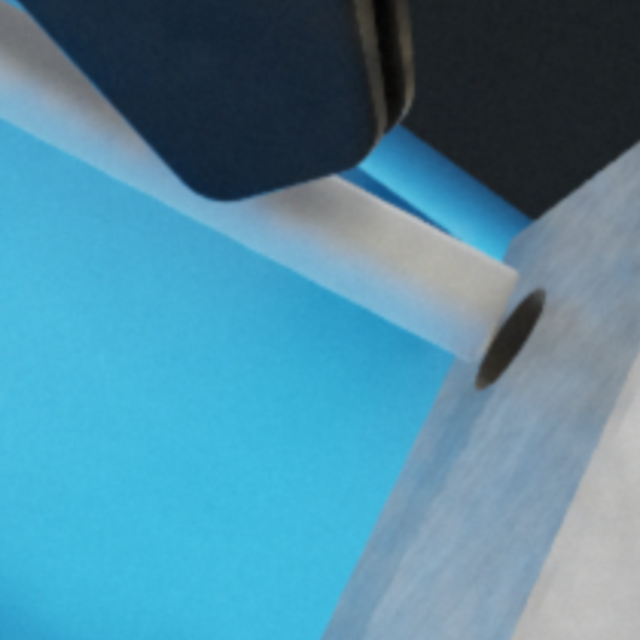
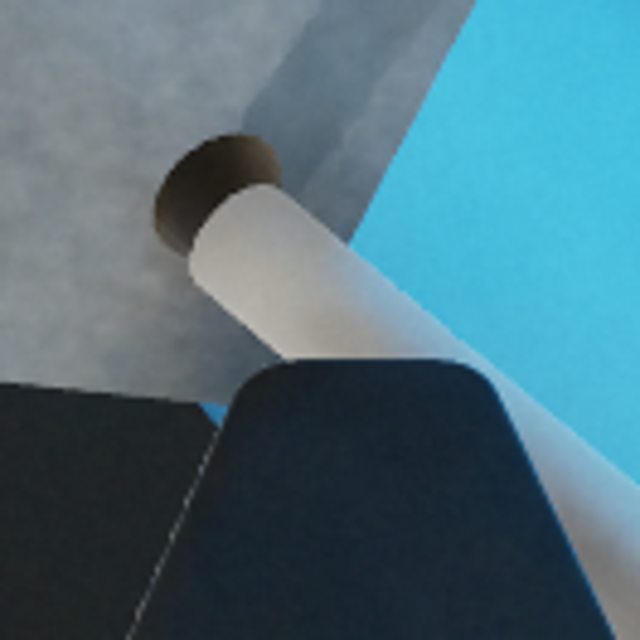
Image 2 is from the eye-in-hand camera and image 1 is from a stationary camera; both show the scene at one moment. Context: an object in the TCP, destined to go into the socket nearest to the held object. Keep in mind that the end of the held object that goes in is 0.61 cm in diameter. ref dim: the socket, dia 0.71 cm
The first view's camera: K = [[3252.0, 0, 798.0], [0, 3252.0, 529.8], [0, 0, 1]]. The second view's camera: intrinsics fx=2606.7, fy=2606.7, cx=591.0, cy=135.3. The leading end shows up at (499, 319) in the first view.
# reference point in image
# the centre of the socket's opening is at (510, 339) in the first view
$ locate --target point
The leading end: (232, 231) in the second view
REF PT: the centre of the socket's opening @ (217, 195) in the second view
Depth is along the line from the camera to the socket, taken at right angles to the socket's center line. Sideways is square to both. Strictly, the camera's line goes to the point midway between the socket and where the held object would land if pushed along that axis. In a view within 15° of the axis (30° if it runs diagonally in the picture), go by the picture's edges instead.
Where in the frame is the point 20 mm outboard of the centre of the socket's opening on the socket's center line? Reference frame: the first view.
(214, 149)
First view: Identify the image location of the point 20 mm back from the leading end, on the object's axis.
(189, 156)
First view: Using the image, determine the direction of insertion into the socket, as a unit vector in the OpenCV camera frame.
[0.79, 0.51, 0.33]
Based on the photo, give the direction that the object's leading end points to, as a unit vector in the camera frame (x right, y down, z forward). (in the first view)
[0.88, 0.46, 0.11]
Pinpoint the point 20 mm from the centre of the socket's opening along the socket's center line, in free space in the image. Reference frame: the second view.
(450, 427)
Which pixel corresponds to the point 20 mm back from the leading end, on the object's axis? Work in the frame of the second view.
(523, 477)
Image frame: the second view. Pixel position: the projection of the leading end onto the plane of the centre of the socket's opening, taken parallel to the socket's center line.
(224, 223)
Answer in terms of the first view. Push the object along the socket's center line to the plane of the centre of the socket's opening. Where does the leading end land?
(510, 326)
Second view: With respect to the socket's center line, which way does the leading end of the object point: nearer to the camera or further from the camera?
Nearer
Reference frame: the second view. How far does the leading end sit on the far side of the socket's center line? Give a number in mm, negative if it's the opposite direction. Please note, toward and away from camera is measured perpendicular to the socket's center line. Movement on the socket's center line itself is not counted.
2
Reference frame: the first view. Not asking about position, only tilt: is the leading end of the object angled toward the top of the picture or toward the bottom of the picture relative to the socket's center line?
Up
